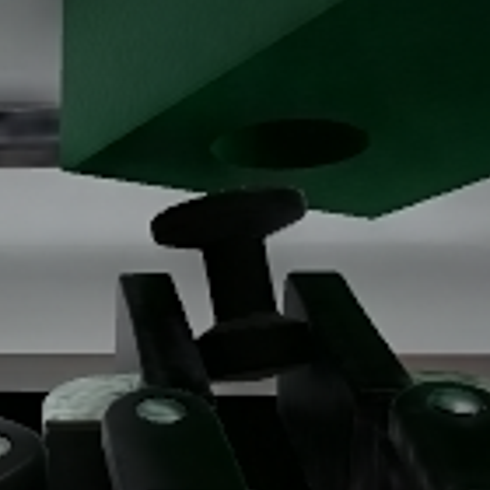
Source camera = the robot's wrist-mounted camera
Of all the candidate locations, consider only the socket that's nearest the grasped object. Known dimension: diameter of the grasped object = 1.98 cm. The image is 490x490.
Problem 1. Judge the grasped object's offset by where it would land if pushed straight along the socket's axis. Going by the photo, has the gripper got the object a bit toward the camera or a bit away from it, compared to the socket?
A bit toward the camera, 4.8 mm.

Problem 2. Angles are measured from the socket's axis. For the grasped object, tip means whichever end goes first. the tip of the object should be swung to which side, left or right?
right

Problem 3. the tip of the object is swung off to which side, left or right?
left

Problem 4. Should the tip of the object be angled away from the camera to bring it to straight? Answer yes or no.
yes

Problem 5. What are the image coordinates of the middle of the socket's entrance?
[289, 145]

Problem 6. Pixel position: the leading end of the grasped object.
[225, 205]

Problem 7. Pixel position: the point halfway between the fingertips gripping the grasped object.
[226, 337]

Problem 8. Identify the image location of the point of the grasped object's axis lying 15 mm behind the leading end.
[246, 319]

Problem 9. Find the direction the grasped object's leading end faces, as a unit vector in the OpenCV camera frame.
[-0.14, -0.97, 0.17]

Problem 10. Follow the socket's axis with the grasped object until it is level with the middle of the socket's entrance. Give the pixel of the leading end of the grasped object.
[224, 137]
